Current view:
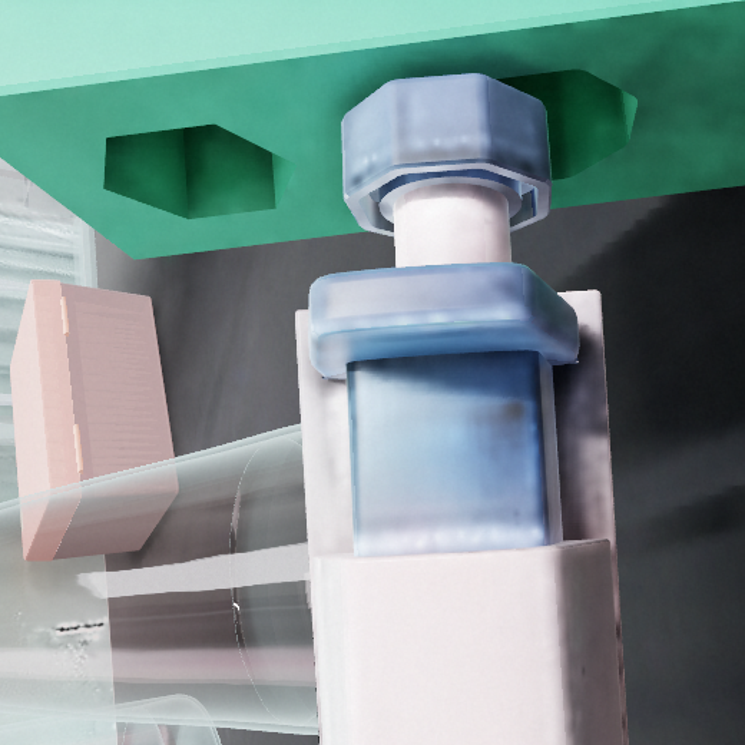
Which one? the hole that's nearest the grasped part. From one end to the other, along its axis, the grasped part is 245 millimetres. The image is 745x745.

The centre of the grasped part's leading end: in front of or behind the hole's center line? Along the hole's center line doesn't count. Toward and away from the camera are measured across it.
in front

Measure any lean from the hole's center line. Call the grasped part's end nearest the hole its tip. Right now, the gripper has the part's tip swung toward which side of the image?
Right

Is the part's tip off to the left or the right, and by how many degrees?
The right, 3°

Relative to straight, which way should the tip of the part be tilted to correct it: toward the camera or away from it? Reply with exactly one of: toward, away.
away

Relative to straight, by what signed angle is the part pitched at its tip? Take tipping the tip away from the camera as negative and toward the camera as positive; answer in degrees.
+3°
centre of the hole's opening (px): (533, 135)
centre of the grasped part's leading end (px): (446, 126)
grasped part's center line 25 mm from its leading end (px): (461, 408)
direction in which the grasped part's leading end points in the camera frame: [-0.06, -1.00, 0.07]
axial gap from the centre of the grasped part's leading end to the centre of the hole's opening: 1 mm
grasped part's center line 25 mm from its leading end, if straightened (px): (476, 403)
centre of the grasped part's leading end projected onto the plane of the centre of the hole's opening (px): (445, 110)
